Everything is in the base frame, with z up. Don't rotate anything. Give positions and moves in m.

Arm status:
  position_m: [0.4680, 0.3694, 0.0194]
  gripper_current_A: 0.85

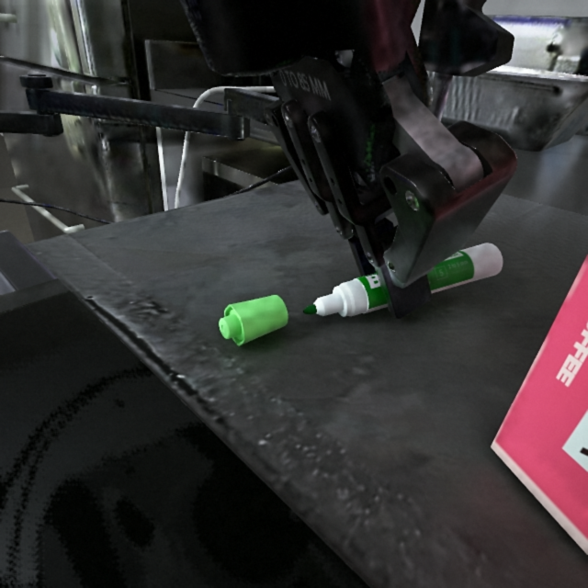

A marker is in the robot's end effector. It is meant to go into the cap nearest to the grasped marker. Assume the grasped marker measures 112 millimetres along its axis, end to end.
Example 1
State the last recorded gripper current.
0.85 A
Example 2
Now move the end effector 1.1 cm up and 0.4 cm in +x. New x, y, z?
[0.4720, 0.3694, 0.0304]
